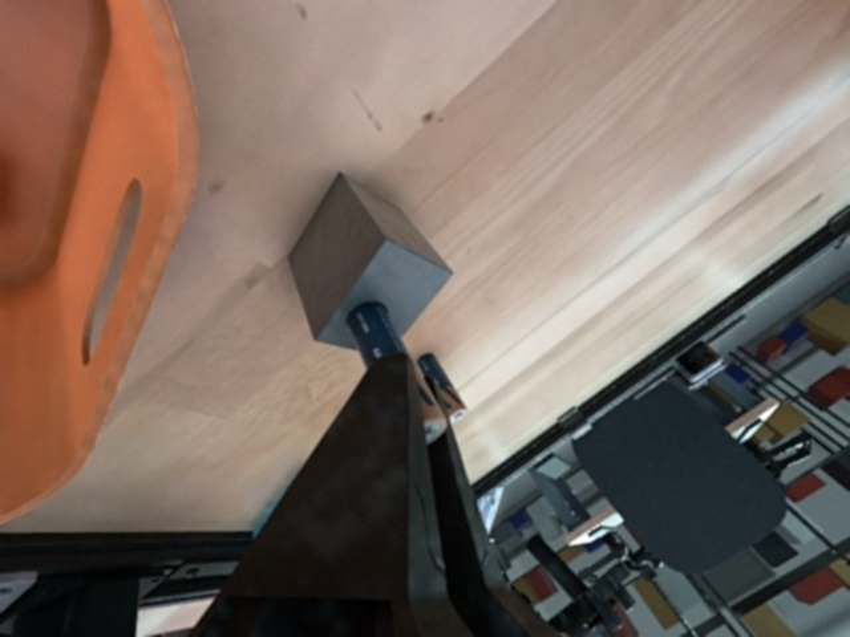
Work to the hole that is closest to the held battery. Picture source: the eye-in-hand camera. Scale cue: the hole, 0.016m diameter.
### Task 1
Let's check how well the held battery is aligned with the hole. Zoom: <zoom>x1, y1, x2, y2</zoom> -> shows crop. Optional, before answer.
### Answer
<zoom>290, 250, 430, 390</zoom>
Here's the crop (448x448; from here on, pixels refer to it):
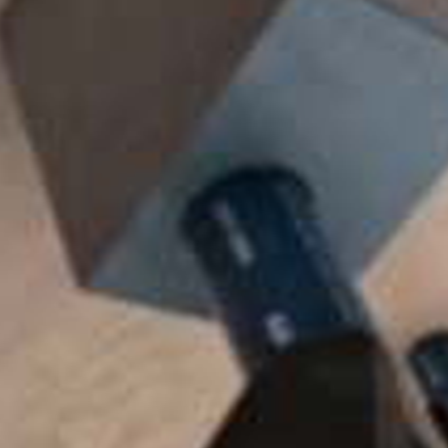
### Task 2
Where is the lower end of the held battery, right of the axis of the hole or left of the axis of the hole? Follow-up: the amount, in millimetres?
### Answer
0.0 mm
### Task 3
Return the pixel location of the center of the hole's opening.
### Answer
[247, 220]
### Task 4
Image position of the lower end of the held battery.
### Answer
[243, 213]
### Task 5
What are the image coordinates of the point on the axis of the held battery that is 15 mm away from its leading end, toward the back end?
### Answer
[289, 308]
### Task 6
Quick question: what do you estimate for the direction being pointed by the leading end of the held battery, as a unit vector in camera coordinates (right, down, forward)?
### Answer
[-0.41, -0.64, 0.64]
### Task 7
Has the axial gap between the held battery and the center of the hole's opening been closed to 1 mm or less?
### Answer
Yes
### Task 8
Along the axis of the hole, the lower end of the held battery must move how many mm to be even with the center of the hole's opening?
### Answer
0.6 mm
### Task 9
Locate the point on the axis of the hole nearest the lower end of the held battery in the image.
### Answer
[249, 223]
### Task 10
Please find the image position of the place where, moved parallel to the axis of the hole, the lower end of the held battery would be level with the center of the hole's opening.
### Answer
[242, 210]
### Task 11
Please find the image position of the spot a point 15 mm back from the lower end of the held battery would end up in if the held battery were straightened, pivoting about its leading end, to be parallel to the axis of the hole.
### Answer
[289, 307]
